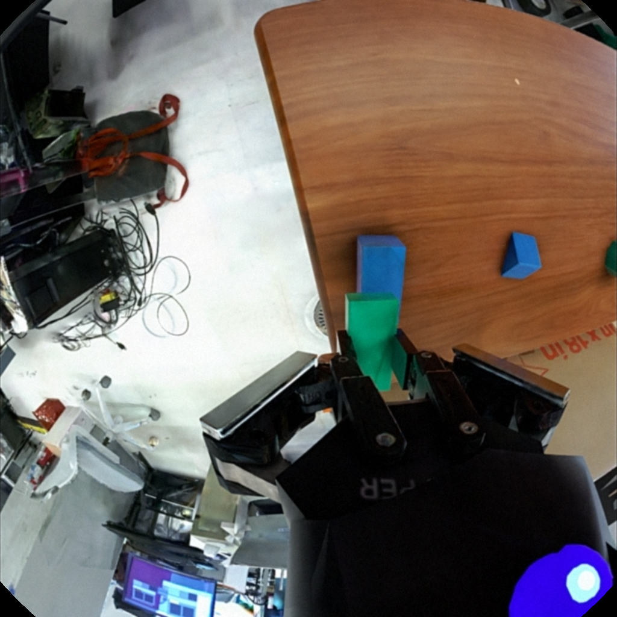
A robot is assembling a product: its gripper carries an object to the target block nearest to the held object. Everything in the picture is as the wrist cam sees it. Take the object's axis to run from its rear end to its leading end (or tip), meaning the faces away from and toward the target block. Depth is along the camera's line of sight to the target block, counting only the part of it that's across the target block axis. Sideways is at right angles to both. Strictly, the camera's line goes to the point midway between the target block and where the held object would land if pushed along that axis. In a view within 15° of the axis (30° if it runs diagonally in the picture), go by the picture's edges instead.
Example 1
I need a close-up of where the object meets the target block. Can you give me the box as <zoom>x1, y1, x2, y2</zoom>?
<zoom>270, 200, 470, 400</zoom>
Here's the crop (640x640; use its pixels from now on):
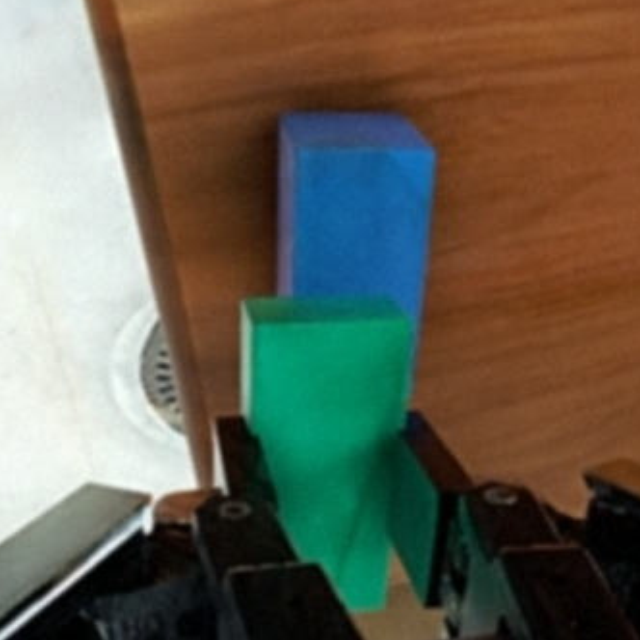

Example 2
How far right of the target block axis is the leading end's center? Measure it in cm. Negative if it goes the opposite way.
-1.93

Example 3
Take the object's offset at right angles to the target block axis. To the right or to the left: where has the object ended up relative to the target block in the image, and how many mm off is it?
To the left, 19.3 mm

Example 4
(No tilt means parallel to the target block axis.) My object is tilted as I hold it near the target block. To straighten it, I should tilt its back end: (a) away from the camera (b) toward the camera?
a

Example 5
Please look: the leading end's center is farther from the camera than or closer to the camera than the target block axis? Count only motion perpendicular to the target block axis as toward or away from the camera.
Farther

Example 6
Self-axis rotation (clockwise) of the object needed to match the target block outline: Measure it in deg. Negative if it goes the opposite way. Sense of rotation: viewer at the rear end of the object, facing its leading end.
0

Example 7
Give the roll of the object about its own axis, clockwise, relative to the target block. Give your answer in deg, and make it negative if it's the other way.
0

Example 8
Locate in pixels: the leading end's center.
(311, 444)

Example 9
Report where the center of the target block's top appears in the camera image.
(359, 283)

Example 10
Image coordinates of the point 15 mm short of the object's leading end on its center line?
(325, 481)

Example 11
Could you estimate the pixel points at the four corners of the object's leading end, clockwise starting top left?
(241, 297), (391, 293), (368, 569), (236, 576)

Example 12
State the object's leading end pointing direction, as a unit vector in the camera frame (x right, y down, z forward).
[0.01, -0.34, 0.94]

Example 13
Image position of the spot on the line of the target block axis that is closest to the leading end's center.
(389, 352)

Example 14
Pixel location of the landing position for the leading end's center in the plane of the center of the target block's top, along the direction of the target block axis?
(293, 366)
